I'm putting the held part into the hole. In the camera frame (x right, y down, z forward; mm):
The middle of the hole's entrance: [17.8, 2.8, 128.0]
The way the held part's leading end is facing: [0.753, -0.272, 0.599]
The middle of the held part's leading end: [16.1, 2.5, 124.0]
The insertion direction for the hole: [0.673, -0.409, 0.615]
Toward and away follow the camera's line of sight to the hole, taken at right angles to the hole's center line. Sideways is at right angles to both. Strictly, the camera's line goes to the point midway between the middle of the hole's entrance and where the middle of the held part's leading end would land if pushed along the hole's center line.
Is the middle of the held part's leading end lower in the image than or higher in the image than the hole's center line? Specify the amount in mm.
higher, 1 mm

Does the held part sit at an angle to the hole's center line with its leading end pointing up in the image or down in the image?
down

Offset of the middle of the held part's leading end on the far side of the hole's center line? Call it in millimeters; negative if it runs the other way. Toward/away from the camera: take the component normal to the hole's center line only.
-2
